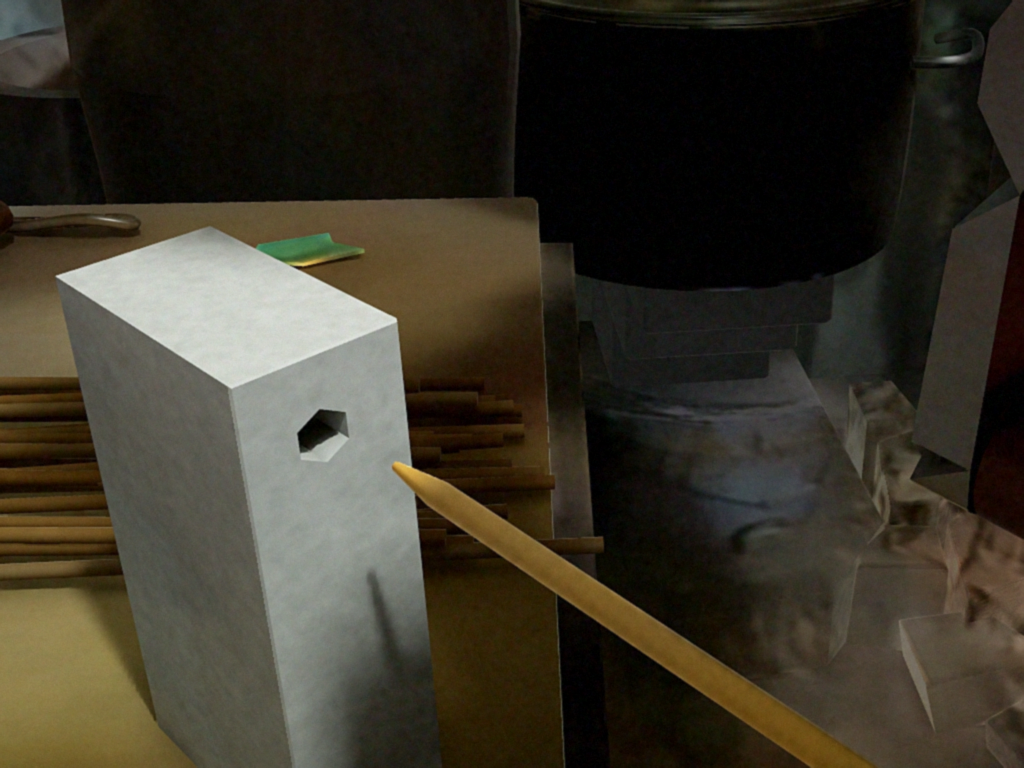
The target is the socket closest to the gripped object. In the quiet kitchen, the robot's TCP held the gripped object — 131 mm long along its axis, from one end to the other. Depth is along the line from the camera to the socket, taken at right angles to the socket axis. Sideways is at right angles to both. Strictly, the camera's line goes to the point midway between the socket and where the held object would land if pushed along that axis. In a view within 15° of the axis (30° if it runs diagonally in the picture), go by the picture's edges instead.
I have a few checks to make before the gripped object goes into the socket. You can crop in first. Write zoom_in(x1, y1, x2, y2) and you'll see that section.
zoom_in(260, 260, 570, 570)
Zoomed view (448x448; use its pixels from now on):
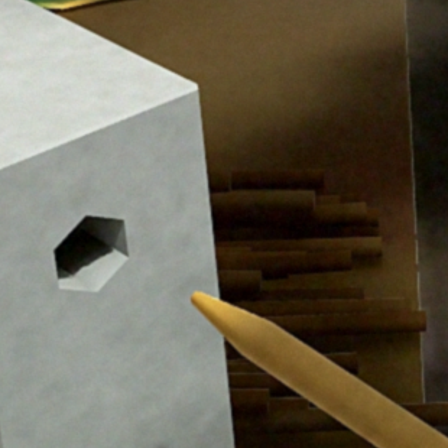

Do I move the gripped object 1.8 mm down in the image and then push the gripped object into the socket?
Not yet. Swing the gripped object's back end 4 deg towards the camera, pivoting on its leading end. Then make that move, and guide it straight in.
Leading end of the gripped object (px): (196, 297)
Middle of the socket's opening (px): (91, 254)
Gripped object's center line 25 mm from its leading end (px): (369, 413)
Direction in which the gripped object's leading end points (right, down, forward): [-0.67, -0.38, 0.63]
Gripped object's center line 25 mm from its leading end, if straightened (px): (364, 401)
